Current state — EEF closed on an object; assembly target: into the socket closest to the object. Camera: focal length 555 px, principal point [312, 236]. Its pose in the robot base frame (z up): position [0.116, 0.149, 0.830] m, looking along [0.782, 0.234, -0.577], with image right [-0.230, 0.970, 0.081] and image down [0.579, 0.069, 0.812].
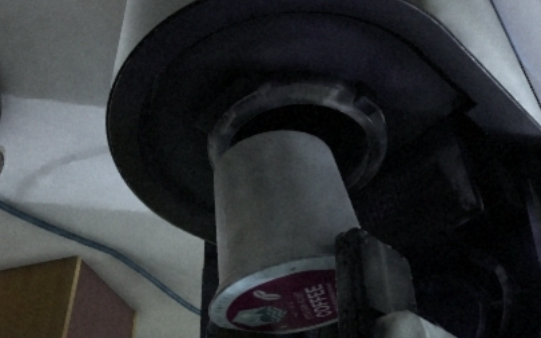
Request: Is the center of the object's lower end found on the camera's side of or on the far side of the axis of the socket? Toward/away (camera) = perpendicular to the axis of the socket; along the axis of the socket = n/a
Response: Camera's side
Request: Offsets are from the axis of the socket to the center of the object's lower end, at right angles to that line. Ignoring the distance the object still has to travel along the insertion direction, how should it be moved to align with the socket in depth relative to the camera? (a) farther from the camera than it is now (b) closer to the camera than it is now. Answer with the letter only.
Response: a
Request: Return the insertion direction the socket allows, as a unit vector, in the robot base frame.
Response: [0.00, 0.00, -1.00]
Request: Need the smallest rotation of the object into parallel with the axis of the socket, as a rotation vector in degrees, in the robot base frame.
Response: [8, -5, 0]
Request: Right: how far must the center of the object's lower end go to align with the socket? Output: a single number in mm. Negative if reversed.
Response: 8.2
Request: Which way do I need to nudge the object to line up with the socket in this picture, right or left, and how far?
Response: Right, 8.2 mm
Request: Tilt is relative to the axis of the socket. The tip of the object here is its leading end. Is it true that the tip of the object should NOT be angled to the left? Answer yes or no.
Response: yes
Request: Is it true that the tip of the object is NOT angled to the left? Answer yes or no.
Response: no
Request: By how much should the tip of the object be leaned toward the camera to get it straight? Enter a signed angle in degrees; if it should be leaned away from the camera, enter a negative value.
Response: -7°
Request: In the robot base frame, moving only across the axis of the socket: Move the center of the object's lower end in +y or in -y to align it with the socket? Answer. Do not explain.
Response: +y
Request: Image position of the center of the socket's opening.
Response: [299, 160]
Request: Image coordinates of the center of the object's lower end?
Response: [273, 168]
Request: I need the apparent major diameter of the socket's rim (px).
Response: 144 px
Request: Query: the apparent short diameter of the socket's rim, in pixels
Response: 99 px
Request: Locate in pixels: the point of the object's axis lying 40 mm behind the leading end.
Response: [298, 285]
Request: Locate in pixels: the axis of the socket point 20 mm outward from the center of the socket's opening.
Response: [304, 209]
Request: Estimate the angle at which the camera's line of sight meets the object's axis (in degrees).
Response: 54 degrees
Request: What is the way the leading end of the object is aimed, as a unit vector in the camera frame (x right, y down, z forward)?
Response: [-0.20, -0.86, 0.47]
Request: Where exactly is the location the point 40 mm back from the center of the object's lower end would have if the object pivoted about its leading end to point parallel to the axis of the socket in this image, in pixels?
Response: [279, 279]
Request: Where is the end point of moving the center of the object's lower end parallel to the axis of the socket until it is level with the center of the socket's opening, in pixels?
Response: [273, 156]
